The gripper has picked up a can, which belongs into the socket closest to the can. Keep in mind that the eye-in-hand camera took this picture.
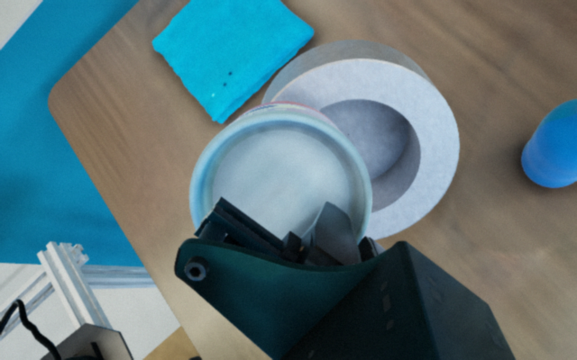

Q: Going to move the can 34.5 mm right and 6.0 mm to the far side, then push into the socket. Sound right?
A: Not yet. Swing the can's rear end 3° left and 15° to the far side, pivoting on its leading end. Then make that move, and guide it straight in.
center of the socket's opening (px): (353, 161)
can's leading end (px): (283, 167)
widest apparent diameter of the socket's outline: 133 px
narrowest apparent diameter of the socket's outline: 116 px
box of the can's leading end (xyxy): [216, 100, 349, 230]
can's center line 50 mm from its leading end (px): (280, 199)
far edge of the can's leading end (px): (288, 230)
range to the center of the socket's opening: 23.3 cm
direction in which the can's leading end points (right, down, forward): [0.01, -0.26, 0.97]
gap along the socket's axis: 13.1 mm
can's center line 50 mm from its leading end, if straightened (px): (277, 230)
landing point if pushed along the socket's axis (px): (284, 155)
